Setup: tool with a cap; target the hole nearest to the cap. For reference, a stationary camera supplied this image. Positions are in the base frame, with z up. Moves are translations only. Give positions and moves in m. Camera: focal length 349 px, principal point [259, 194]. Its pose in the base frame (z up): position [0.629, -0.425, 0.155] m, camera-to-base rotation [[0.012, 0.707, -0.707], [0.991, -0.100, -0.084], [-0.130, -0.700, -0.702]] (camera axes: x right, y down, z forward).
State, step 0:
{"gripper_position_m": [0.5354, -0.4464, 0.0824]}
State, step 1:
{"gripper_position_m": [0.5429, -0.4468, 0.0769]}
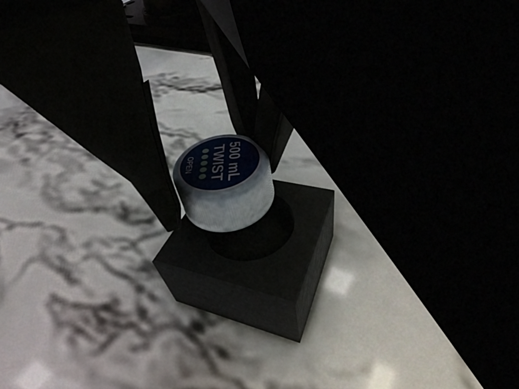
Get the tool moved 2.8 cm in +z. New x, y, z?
[0.5429, -0.4468, 0.1049]

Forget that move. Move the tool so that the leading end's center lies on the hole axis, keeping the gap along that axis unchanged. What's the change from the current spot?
[0.0027, 0.0051, 0.0000]

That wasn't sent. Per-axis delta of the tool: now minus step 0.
[0.0075, -0.0004, -0.0055]
